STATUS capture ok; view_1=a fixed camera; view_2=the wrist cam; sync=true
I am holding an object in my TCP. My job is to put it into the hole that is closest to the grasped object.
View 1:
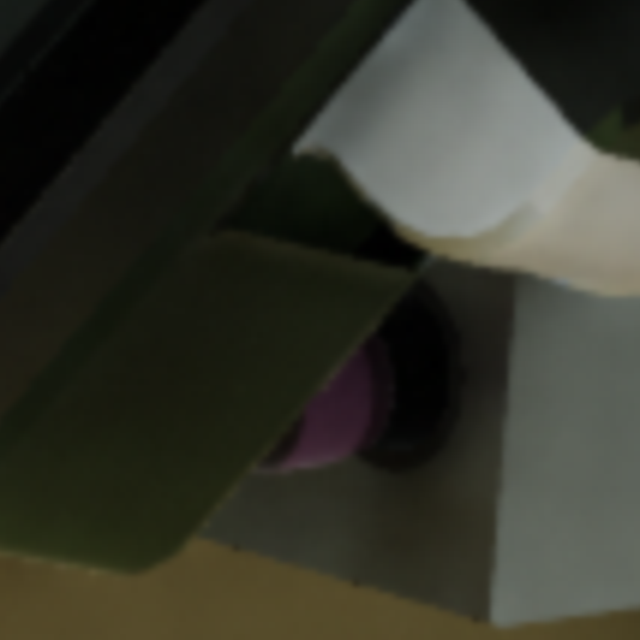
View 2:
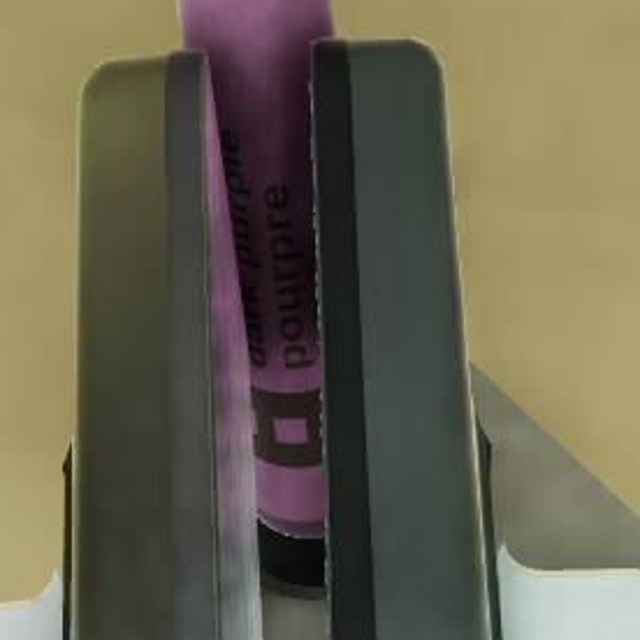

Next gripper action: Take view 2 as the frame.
It's lined up and straight, so guide it straight in.
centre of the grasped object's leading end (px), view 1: (347, 380)
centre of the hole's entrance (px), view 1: (390, 367)
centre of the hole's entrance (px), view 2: (316, 530)
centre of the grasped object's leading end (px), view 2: (310, 495)
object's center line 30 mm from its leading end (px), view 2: (266, 103)
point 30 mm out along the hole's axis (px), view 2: (281, 155)
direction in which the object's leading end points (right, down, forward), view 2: [0.10, 0.81, 0.58]
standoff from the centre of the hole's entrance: 3 mm
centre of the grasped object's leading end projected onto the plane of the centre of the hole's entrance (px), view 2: (313, 525)
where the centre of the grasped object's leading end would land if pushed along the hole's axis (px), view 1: (388, 376)
